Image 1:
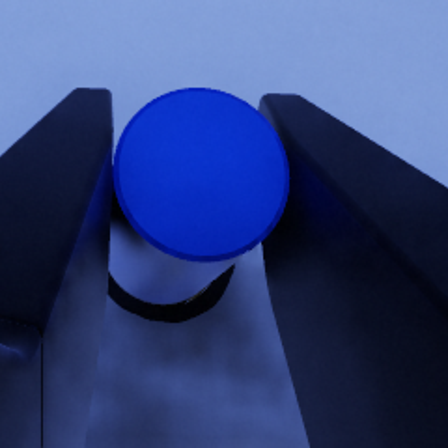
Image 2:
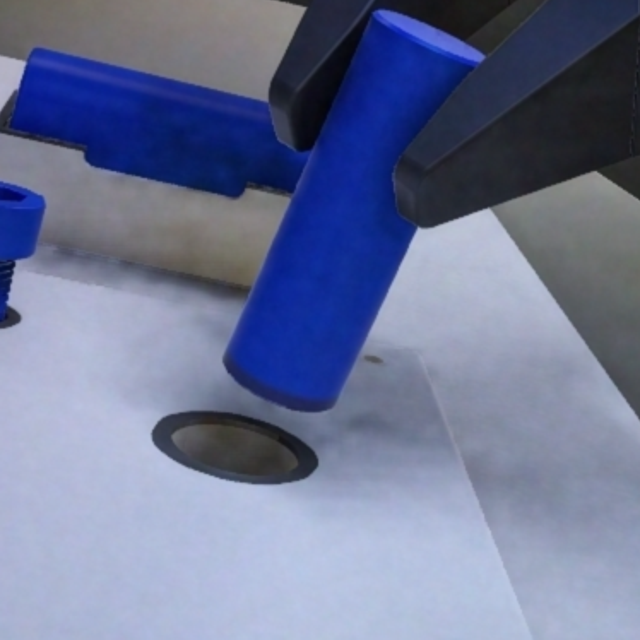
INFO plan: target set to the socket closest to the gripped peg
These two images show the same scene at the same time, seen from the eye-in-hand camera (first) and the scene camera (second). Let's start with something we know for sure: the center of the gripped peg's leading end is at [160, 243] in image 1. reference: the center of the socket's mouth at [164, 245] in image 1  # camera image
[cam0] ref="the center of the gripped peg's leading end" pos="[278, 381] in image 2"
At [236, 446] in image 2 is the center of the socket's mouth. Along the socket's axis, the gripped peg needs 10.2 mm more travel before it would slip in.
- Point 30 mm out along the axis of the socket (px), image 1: [221, 201]
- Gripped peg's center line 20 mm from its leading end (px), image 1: [173, 220]
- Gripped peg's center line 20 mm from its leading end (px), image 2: [339, 248]
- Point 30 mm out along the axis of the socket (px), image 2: [290, 233]
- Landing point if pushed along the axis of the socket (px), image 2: [260, 451]
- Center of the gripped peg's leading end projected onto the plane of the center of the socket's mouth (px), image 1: [145, 256]
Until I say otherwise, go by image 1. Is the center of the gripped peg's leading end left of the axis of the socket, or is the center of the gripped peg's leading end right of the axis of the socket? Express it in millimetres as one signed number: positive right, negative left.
-2.9
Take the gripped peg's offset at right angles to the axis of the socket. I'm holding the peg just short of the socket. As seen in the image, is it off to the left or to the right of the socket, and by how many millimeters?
To the left, 2.9 mm
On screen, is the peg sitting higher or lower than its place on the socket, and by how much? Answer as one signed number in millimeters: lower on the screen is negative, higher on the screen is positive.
-1.5 mm
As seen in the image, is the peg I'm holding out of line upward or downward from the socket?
downward
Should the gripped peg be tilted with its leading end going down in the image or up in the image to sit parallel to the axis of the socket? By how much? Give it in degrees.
3° down
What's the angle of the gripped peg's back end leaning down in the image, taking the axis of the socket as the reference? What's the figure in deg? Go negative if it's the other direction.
3
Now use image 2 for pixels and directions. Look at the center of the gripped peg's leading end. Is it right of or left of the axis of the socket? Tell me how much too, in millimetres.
3.3 mm right
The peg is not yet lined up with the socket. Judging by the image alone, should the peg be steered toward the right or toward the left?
Toward the left
